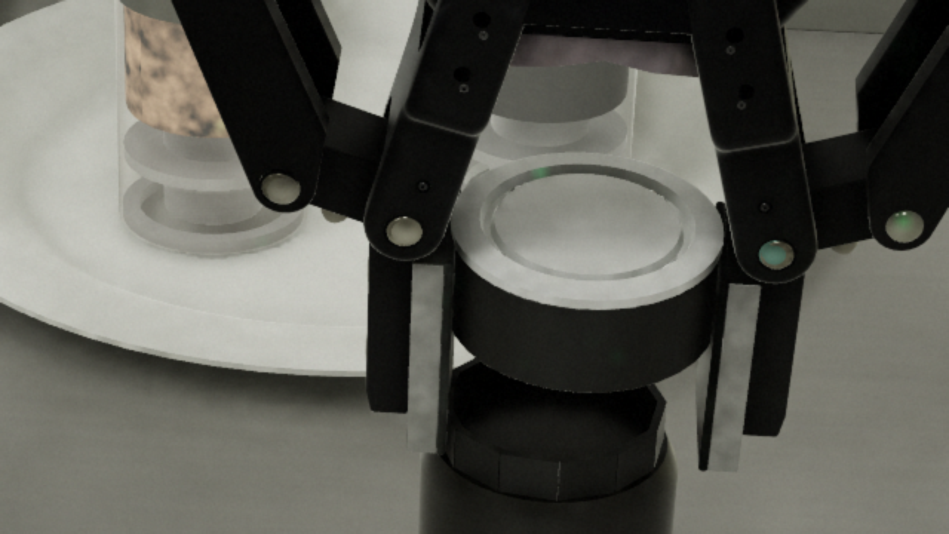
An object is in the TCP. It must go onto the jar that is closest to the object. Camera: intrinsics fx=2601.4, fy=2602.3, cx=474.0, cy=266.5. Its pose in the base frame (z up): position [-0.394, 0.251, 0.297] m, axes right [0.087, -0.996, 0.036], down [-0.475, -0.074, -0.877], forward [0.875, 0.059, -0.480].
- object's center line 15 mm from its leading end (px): [586, 231]
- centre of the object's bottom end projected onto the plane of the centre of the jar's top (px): [575, 401]
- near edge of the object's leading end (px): [576, 393]
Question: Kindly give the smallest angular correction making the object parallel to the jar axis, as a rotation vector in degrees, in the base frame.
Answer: [0, 5, 0]
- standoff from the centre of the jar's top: 15.9 mm
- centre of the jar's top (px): [552, 400]
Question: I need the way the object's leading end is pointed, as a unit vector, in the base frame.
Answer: [0.09, 0.01, -1.00]
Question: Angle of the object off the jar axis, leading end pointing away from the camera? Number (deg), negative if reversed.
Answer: 5
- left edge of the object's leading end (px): [446, 304]
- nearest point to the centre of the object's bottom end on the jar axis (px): [557, 312]
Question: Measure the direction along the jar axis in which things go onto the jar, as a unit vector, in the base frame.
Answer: [0.00, 0.00, -1.00]
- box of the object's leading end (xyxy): [446, 240, 714, 393]
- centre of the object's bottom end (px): [581, 313]
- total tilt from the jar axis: 5 deg
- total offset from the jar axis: 3.6 mm
